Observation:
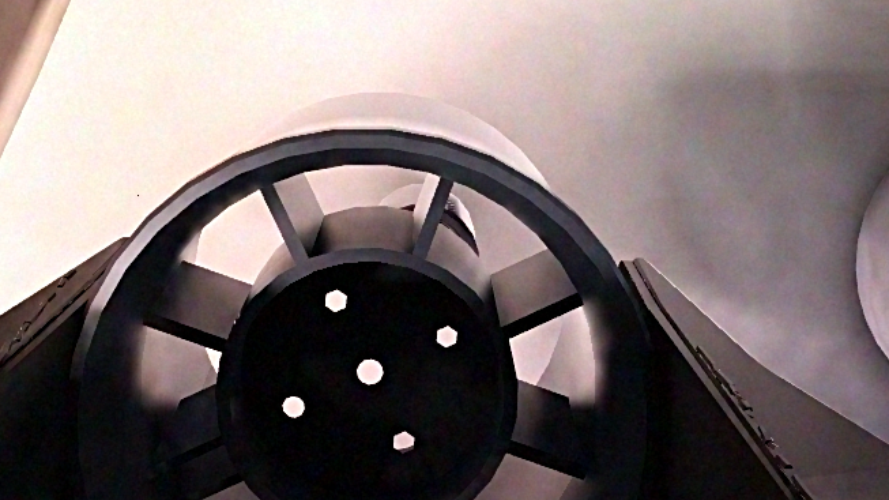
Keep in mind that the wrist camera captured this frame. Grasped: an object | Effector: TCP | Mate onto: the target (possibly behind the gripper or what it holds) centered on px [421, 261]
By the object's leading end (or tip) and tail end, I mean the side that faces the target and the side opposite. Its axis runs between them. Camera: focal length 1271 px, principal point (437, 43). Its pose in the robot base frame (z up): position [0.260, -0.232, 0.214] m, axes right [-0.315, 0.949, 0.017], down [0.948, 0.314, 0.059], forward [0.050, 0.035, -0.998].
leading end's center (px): (380, 286)
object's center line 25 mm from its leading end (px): (373, 345)
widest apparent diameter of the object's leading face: 393 px
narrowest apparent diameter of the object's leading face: 383 px
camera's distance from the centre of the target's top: 19.8 cm
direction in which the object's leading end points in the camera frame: [-0.01, -0.08, 1.00]
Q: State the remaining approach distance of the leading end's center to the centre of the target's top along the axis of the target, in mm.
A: Hard to tell from nearly end-on: about 11 to 32 mm. A side view would help.
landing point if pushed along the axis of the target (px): (384, 244)
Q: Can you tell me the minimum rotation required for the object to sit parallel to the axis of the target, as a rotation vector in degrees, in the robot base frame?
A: [0, -1, 0]
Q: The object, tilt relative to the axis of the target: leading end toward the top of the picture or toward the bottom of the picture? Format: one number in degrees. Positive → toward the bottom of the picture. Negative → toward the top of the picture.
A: -1
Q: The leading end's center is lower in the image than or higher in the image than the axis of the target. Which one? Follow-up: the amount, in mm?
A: 2.6 mm higher
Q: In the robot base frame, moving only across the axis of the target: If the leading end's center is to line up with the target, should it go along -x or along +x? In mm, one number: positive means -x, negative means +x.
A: -0.7
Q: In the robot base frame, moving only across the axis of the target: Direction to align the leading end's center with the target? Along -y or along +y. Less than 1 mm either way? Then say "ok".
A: +y
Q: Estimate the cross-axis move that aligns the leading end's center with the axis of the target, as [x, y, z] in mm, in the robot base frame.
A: [0.7, 6.2, 0.0]
